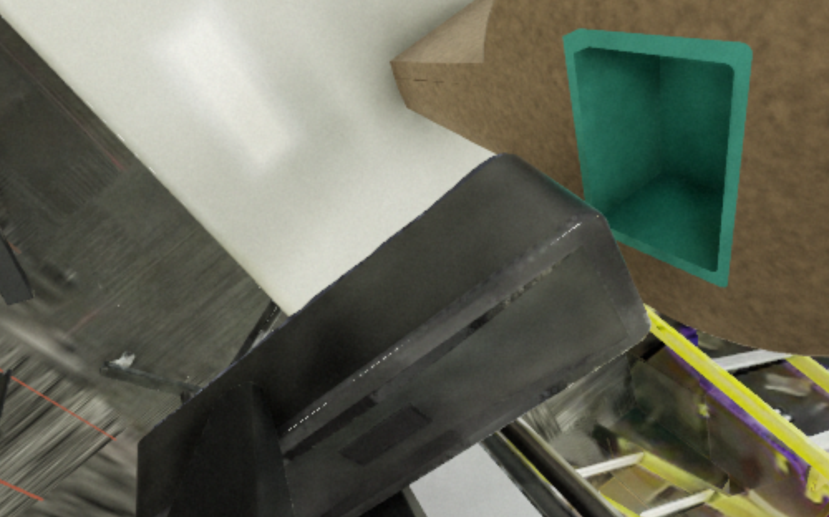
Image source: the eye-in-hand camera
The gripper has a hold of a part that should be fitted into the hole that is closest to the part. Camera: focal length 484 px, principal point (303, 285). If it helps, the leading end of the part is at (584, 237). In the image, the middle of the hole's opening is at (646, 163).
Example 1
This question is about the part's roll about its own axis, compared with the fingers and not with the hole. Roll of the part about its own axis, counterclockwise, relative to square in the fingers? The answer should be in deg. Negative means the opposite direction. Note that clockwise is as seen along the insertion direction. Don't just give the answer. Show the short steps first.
Across its leading end, its midline runs from (543, 205) to (636, 278)
Square in the fingers, that would run from (540, 199) to (638, 283)
So it's rolled about 9° counterclockwise
Answer: 9
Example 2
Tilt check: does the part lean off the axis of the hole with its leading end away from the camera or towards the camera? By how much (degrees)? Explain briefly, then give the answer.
If it were straight, the part would be seen about 62° from end-on
It's seen about 78° from end-on
Its back end leans 78 - 62 = 16° away from the camera, so its leading end points towards the camera
Answer: towards, 16°
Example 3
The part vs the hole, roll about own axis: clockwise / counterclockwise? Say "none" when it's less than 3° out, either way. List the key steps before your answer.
Across its leading end, its midline runs from (543, 205) to (636, 278)
Matched to the hole, that would run from (543, 205) to (636, 278)
So it's rolled about 0°
Answer: none
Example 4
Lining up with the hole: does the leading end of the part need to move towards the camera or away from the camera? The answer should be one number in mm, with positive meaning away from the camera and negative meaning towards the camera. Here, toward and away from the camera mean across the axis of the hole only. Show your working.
Leading end at (584, 237), hole at (646, 163)
Gap along the axis ≈ 16.7 mm
Pushed straight in, it lands at (645, 193)
Its miss has a component of 22.3 px away from the camera
Scale that way ≈ 3.2 px/mm
Offset = 22.3 / 3.2 = 7.0 mm
Answer: -7.0
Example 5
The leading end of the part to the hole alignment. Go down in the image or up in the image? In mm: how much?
up, 5.0 mm
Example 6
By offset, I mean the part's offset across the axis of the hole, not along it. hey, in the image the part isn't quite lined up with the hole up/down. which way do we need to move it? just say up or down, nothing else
up
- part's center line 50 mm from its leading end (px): (403, 365)
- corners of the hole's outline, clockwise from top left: (572, 45), (736, 64), (716, 276), (594, 221)
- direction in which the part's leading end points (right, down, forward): [0.75, -0.61, -0.26]
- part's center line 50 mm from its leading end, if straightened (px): (403, 370)
